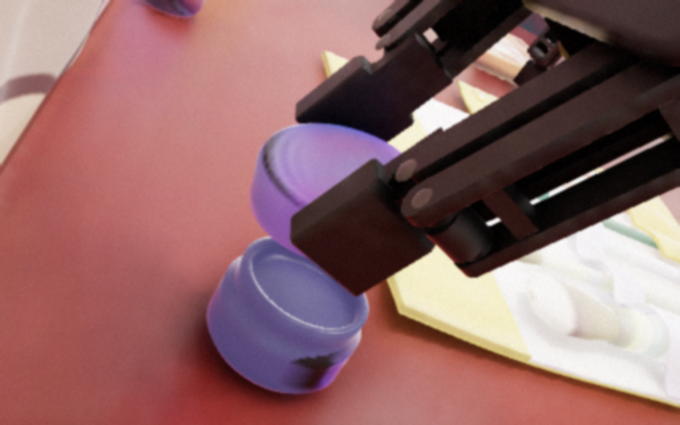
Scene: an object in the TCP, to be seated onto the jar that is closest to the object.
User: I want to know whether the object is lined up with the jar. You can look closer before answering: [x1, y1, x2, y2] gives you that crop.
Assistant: [110, 40, 480, 410]
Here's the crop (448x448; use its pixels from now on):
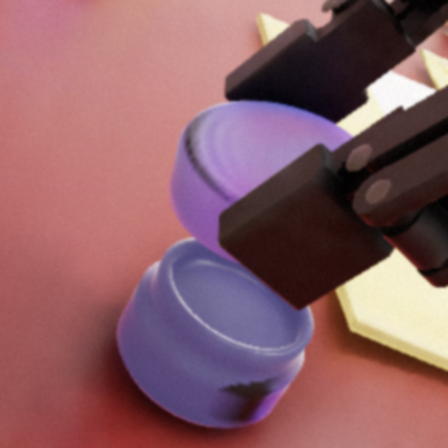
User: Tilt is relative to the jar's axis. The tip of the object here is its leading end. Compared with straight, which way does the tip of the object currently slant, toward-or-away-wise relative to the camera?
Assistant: Away from the camera
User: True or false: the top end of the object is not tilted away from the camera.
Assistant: True
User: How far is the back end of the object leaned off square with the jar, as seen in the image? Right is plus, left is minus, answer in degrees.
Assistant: -11°
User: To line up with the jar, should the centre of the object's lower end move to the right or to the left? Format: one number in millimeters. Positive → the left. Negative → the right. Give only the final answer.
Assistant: -3.6
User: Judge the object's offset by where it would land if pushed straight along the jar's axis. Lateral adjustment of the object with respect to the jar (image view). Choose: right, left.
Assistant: Right
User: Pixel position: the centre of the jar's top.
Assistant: (239, 293)
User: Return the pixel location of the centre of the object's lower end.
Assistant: (269, 204)
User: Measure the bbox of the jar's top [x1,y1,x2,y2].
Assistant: [160, 236, 314, 356]
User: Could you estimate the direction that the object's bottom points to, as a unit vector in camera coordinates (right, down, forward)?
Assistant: [-0.24, 0.77, 0.59]
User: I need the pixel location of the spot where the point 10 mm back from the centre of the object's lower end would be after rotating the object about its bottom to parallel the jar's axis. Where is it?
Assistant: (296, 159)
